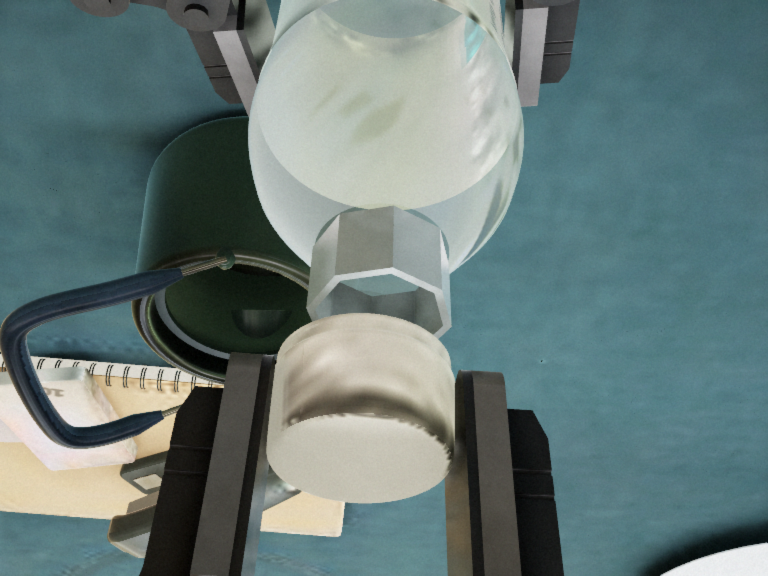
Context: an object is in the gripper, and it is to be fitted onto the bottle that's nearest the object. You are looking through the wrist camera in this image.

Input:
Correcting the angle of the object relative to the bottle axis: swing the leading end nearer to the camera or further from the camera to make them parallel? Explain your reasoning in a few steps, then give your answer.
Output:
If it were straight, the object would be seen about 53° from end-on
It's seen about 55° from end-on
Its rear end leans 55 - 53 = 2° further from the camera, so its leading end points nearer to the camera
Final answer: further
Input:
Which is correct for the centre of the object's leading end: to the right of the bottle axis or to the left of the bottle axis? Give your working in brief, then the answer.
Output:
Leading end at (364, 365), bottle at (379, 317)
Gap along the axis ≈ 7.5 mm
Pushed straight on, it lands at (365, 331)
Its miss has a component of 13.1 px to the left
Scale that way ≈ 5.66 px/mm
Offset = 13.1 / 5.66 = 2.3 mm
Final answer: left
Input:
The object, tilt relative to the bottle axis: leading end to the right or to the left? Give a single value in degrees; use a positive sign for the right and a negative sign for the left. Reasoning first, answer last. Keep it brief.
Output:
Leading end at (364, 365)
10 mm back along its center line: (362, 415)
If it were straight, that would be at (361, 413)
The difference has a component of 0.5 px to the right
At about 6.06 px/mm, that's 0.5 / 6.06 = 0.1 mm
Its rear end leans asin(0.1 / 10) = 1° that way, so its leading end points to the left
Final answer: -1
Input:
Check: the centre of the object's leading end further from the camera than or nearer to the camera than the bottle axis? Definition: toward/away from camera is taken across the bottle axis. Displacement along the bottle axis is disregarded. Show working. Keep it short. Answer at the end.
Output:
Leading end at (364, 365), bottle at (379, 317)
Gap along the axis ≈ 7.5 mm
Pushed straight on, it lands at (365, 331)
Its miss has a component of 14.6 px further from the camera
Scale that way ≈ 3.64 px/mm
Offset = 14.6 / 3.64 = 4.0 mm
Final answer: further
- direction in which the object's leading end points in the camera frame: [0.02, -0.77, 0.64]
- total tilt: 3°
